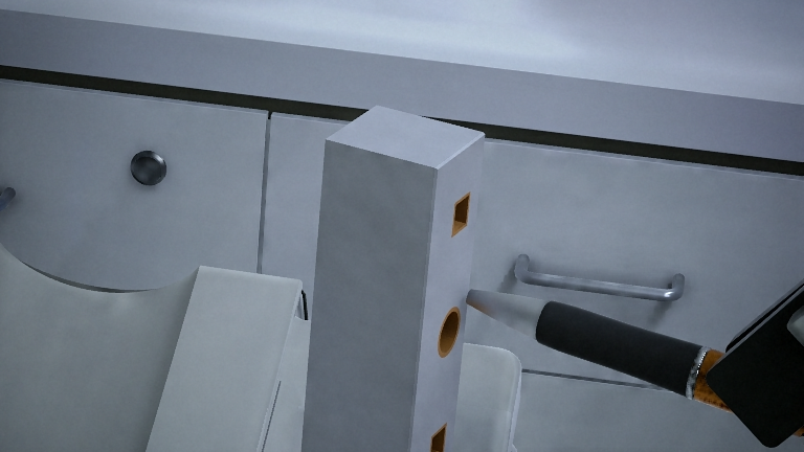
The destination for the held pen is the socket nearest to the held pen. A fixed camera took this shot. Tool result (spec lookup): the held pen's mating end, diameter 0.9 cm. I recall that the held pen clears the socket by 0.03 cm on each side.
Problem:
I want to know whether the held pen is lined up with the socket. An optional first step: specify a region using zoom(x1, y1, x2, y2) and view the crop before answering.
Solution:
zoom(410, 180, 600, 370)
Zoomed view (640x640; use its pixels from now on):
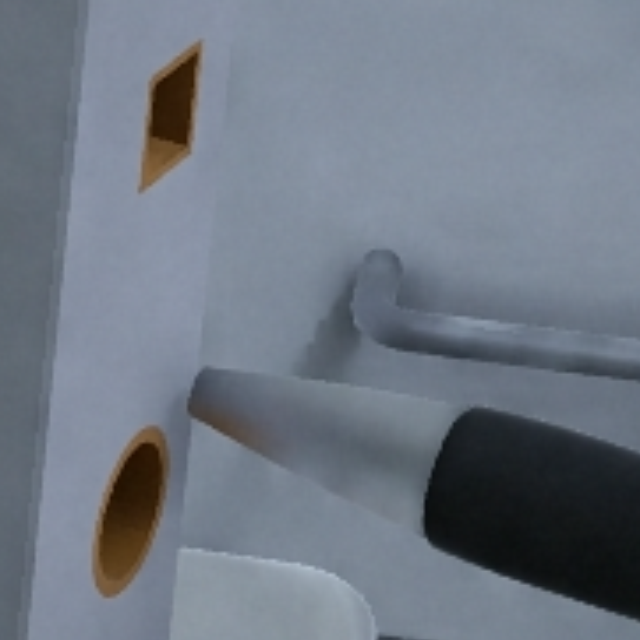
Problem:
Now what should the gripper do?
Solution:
Swing the held pen's rear end 3 deg toward the top of the picture and 4 deg to the near side, pivoting on its leading end. Move the held pen 9.0 mm toward the bottom of the picture and 2.3 mm to the near side. Then push it straight in.
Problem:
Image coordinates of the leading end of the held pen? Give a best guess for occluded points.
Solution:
(198, 390)
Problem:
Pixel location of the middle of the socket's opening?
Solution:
(130, 511)
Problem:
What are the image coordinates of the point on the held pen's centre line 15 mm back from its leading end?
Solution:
(405, 459)
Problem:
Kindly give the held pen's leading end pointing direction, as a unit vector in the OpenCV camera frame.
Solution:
[-0.90, -0.30, 0.31]
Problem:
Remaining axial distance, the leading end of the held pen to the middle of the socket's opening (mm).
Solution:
1.4 mm
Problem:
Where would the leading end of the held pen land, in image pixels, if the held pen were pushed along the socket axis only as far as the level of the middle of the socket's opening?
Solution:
(178, 385)
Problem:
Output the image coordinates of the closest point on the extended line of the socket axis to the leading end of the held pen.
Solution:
(150, 517)
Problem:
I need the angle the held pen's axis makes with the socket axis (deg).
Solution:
5
